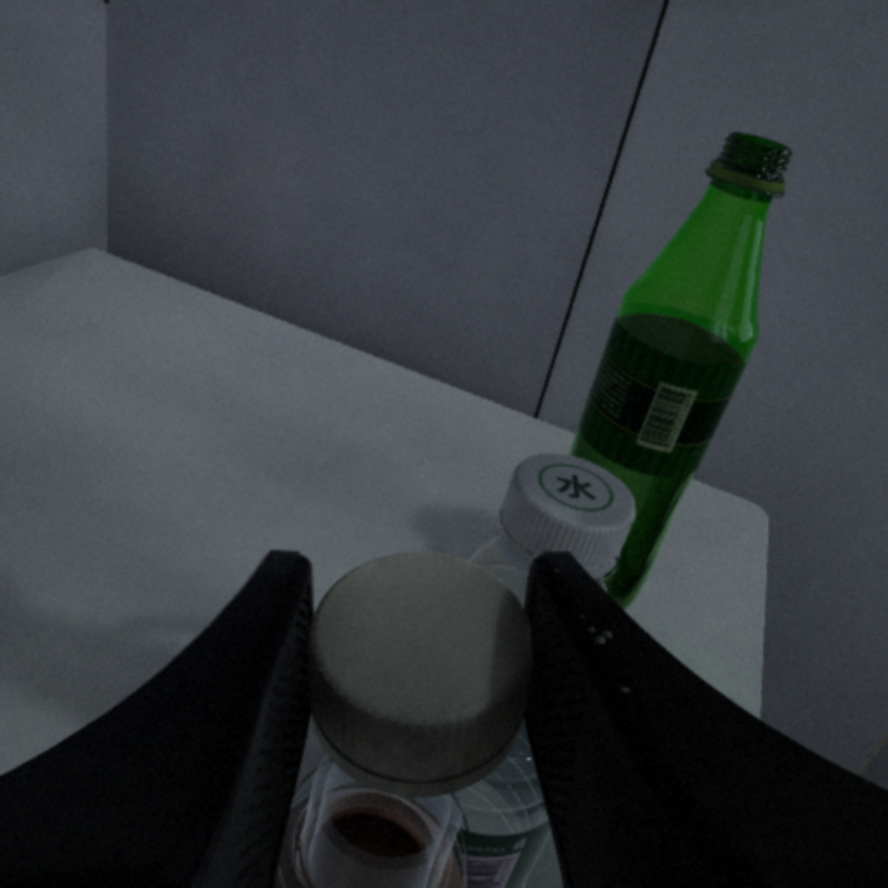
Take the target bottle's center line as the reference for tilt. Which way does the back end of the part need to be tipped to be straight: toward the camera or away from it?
The back end needs to be tipped away from the camera.
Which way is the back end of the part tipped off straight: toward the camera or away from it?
The back end is tipped toward the camera.
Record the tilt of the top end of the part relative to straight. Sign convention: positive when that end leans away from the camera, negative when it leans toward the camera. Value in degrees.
-6°
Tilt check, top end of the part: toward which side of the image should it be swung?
Right
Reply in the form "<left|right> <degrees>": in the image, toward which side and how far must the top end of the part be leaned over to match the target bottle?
right 8
